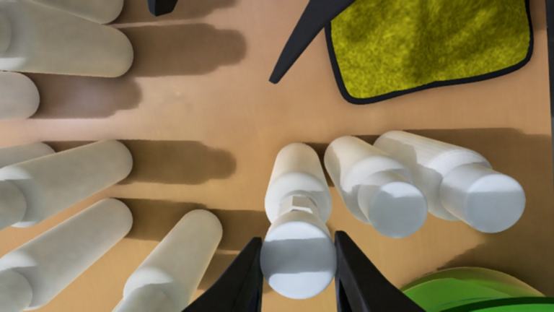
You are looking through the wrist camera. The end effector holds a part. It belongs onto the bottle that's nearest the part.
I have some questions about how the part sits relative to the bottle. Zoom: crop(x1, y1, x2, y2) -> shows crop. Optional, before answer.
crop(200, 150, 350, 300)
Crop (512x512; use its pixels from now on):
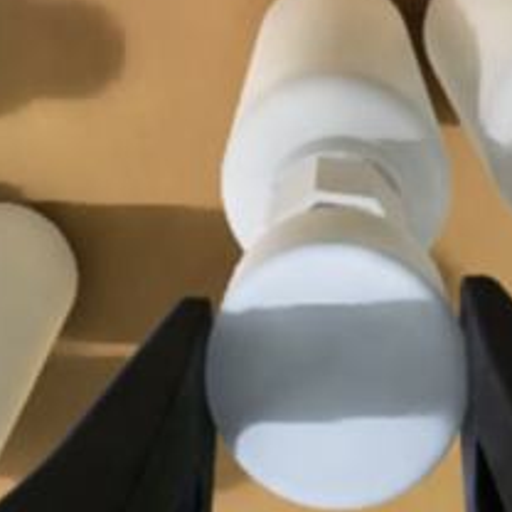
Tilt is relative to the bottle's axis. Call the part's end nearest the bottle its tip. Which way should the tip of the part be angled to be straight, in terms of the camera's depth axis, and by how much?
Toward the camera, 13°
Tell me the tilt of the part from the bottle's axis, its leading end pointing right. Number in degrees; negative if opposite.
0
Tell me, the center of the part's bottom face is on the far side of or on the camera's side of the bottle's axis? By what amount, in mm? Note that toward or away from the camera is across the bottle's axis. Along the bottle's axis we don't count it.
Camera's side, 3.0 mm
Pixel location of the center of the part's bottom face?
(336, 319)
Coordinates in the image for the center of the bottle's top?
(336, 261)
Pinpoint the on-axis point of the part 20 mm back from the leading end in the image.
(336, 369)
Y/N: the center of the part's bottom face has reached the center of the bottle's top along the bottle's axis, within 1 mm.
No
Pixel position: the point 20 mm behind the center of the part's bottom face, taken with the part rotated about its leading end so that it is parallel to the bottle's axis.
(338, 416)
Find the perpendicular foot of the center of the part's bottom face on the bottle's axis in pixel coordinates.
(338, 344)
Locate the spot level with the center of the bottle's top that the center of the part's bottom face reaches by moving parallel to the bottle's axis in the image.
(335, 240)
